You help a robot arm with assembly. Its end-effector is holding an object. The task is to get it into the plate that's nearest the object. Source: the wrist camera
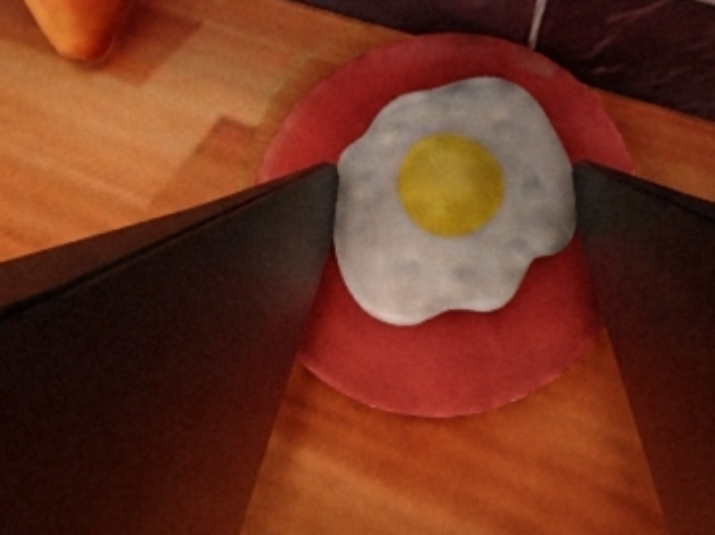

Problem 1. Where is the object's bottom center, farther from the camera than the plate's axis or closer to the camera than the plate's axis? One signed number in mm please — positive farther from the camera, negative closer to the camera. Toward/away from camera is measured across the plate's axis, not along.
-4.0
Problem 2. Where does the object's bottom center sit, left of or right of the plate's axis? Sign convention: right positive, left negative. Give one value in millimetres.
-0.4
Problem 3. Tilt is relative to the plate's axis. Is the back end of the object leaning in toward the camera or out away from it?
toward
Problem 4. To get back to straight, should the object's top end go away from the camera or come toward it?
Away
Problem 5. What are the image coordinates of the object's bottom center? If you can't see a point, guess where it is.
(453, 187)
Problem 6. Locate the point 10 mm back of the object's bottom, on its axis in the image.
(452, 179)
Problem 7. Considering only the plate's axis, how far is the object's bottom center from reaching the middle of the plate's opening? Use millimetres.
4.6 mm
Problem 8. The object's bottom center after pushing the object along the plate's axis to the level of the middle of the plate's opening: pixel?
(453, 193)
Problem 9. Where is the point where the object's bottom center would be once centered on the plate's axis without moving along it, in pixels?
(454, 171)
